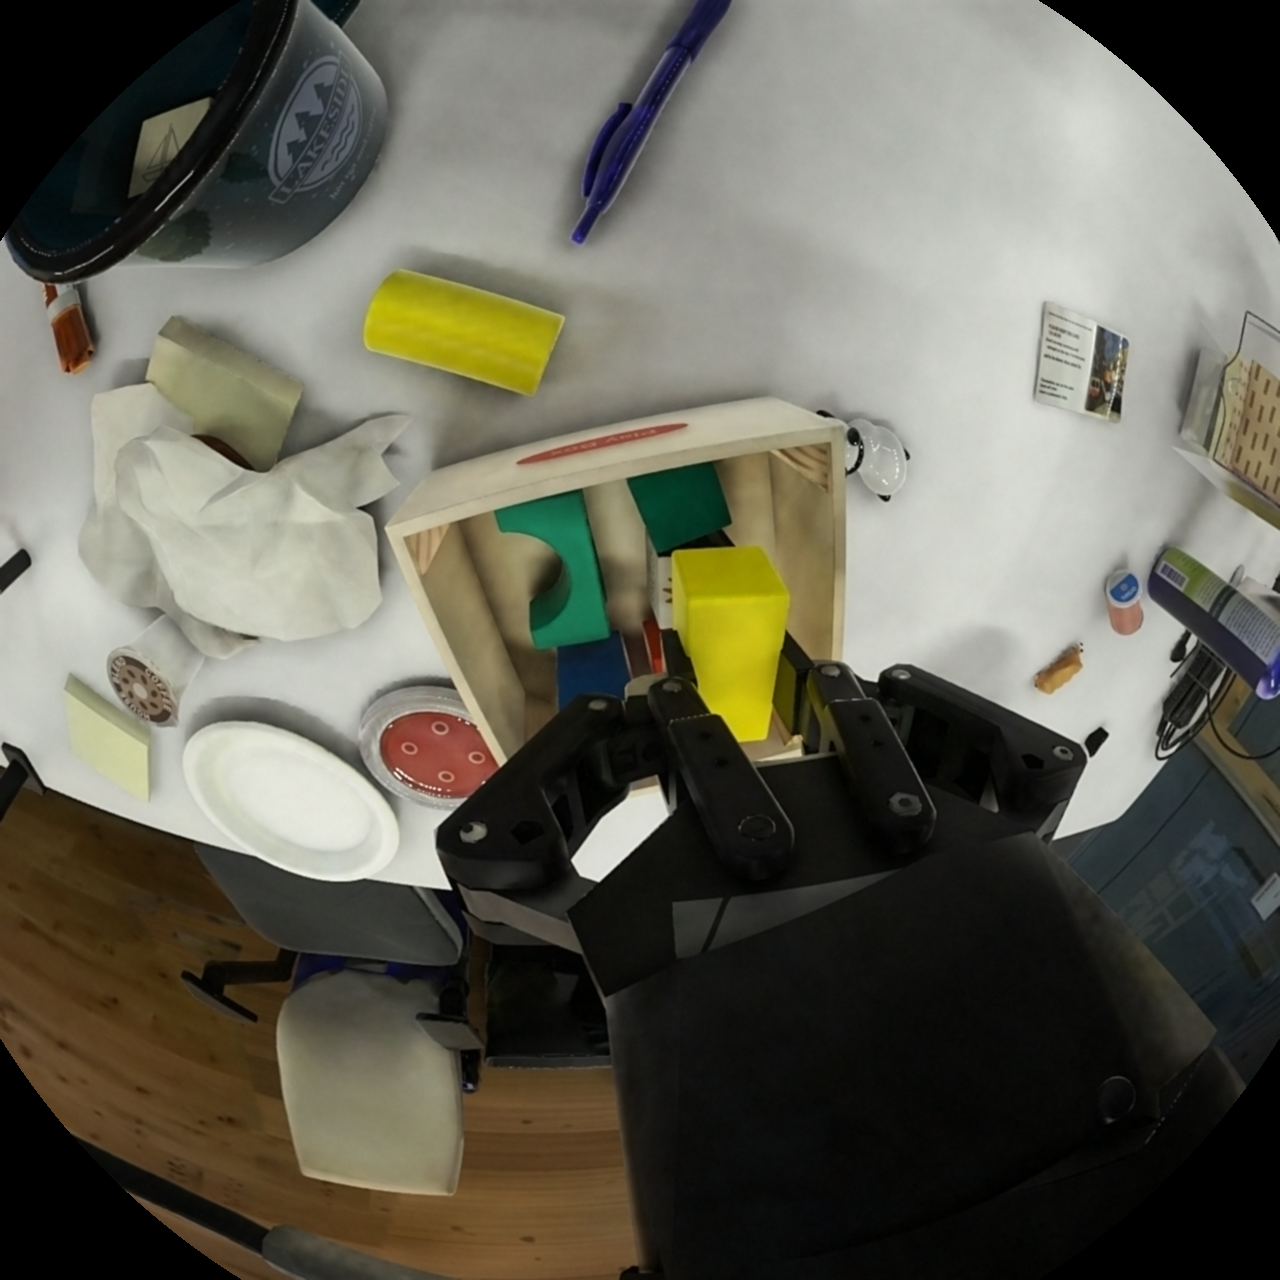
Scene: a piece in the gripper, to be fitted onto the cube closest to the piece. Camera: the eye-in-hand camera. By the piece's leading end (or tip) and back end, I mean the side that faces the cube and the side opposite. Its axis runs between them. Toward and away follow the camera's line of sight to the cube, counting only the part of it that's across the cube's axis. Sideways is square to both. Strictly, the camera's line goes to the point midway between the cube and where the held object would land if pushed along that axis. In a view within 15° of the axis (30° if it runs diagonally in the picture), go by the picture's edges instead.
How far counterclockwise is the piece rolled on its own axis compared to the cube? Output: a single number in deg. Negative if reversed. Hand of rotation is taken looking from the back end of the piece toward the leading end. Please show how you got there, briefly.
Across its leading end, its midline runs from [672, 626] to [755, 620]
Matched to the cube, that would run from [672, 625] to [755, 621]
So it's rolled about 2° counterclockwise
Answer: 2

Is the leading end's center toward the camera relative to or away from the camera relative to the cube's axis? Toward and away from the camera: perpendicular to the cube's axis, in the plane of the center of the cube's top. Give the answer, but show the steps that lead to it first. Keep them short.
Leading end at [714, 623], cube at [699, 591]
Gap along the axis ≈ 16.8 mm
Pushed straight on, it lands at [703, 599]
Its miss has a component of 8.9 px away from the camera
Scale that way ≈ 2.29 px/mm
Offset = 8.9 / 2.29 = 3.9 mm
Answer: Away

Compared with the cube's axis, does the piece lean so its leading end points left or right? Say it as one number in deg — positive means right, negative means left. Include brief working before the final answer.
Leading end at [714, 623]
20 mm back along its center line: [725, 661]
If it were straight, that would be at [730, 657]
The difference has a component of 6.5 px left
At about 3.18 px/mm, that's 6.5 / 3.18 = 2.0 mm
Its back end leans asin(2.0 / 20) = 6° that way, so its leading end points right
Answer: 6

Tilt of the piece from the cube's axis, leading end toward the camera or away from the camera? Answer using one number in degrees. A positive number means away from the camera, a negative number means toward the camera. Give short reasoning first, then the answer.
Leading end at [714, 623]
20 mm back along its center line: [725, 661]
If it were straight, that would be at [730, 657]
The difference has a component of 1.4 px away from the camera
At about 2.43 px/mm, that's 1.4 / 2.43 = 0.6 mm
Its back end leans asin(0.6 / 20) = 2° that way, so its leading end points toward the camera
Answer: -2

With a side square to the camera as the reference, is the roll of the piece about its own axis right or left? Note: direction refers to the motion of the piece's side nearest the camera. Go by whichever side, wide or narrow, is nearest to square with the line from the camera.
Right
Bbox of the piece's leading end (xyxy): [671, 544, 762, 689]
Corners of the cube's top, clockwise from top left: [657, 556], [742, 550], [736, 623], [658, 630]
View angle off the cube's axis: 32 deg
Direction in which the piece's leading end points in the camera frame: [-0.06, -0.62, 0.78]
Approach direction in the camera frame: [-0.13, -0.56, 0.82]
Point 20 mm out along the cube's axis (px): [713, 620]
